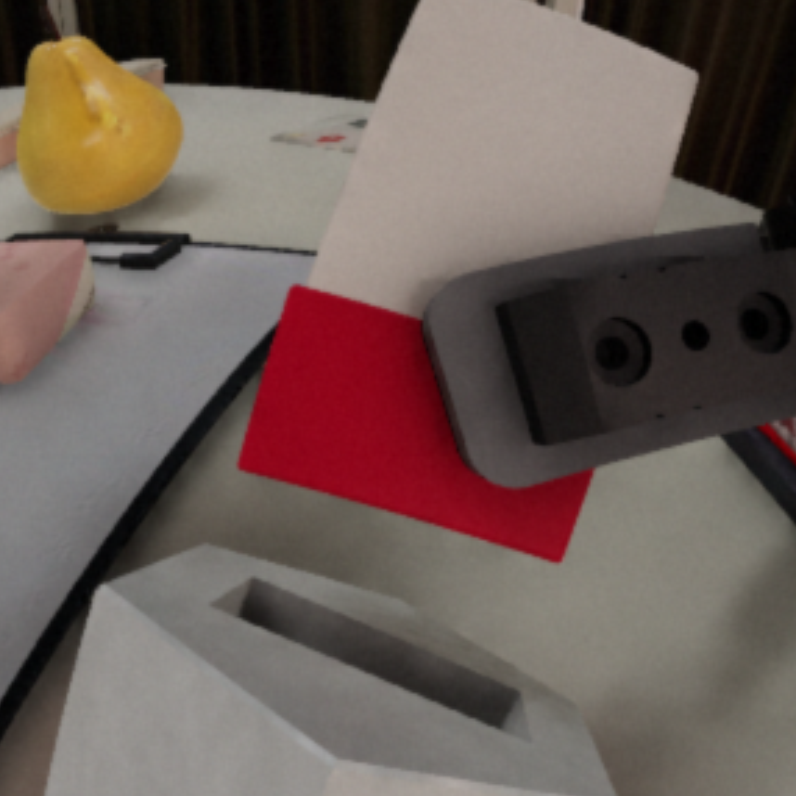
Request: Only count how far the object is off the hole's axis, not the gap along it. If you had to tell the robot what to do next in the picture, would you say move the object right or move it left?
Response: I'd say move it right.

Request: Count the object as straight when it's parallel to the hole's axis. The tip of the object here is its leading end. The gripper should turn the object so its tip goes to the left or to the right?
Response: So the tip goes to the left.

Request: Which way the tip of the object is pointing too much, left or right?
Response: It points too much to the right.

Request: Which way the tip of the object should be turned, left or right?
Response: It should be turned to the left.

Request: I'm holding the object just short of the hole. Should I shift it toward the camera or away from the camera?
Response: I should shift it toward the camera.

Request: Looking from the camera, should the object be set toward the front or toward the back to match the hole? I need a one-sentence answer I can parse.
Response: It should be set toward the front.
